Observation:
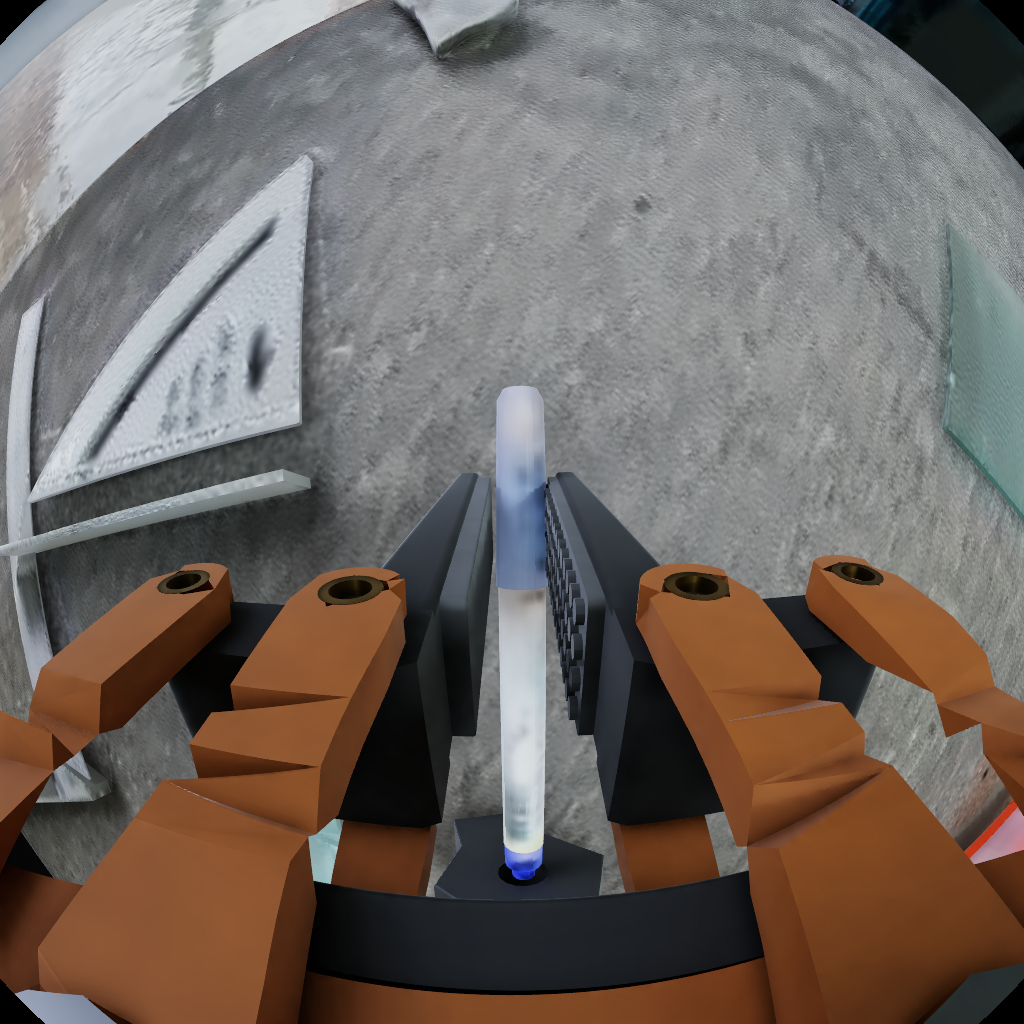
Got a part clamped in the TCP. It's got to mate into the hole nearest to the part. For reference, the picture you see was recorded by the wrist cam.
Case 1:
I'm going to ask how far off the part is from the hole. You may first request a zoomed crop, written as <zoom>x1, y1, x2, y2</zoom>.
<zoom>450, 750, 640, 940</zoom>
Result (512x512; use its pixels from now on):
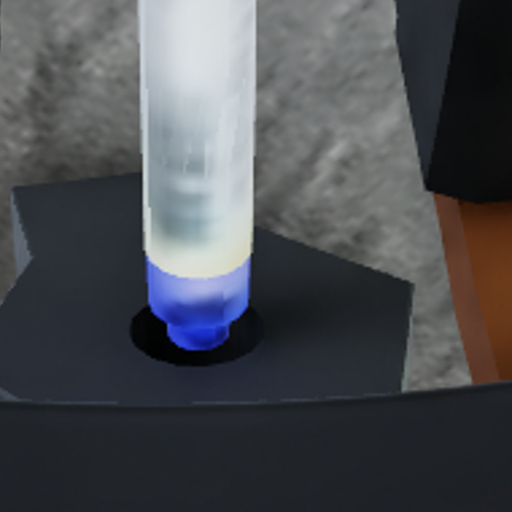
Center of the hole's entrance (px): (196,328)
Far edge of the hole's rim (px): (196,293)
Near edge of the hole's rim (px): (197,366)
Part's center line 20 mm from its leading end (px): (198,197)
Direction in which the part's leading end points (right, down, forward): [0.01, 1.00, 0.02]
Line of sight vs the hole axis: 54°
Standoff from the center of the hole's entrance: 1.5 mm
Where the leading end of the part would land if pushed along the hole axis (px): (198,341)

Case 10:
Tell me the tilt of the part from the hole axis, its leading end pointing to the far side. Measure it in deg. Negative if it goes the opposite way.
9

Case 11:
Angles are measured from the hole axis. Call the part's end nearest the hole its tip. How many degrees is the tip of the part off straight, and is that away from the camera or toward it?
9°, away from the camera

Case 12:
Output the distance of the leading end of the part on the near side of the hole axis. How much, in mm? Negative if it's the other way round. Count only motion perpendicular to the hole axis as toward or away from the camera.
2.5

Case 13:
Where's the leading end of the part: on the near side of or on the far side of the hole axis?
Near side
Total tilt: 9°
